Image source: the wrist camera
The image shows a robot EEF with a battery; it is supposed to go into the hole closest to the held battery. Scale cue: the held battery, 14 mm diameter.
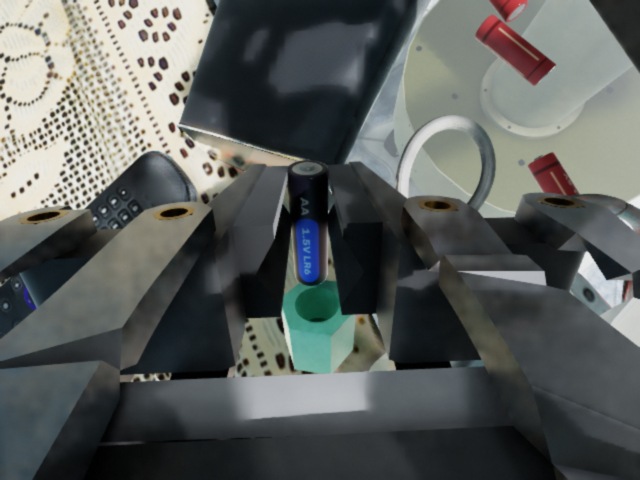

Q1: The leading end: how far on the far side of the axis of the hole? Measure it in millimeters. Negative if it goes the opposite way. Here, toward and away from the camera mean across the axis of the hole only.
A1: 9

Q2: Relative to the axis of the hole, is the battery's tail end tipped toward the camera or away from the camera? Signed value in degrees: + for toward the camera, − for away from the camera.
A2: -1

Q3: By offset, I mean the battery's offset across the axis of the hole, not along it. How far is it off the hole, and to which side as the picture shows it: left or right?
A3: 2 mm to the left

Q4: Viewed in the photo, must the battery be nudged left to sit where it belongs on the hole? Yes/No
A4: No

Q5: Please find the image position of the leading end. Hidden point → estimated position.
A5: [311, 275]

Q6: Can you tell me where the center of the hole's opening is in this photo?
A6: [316, 303]

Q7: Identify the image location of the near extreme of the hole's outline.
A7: [317, 322]

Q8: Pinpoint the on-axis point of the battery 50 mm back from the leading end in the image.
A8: [307, 164]

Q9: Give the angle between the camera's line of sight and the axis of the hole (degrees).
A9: 39°

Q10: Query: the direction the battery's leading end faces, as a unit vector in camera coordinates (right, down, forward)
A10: [0.01, 0.79, 0.61]

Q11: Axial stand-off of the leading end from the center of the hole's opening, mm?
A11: 8 mm

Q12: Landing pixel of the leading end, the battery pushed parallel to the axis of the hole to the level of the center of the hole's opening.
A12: [312, 287]
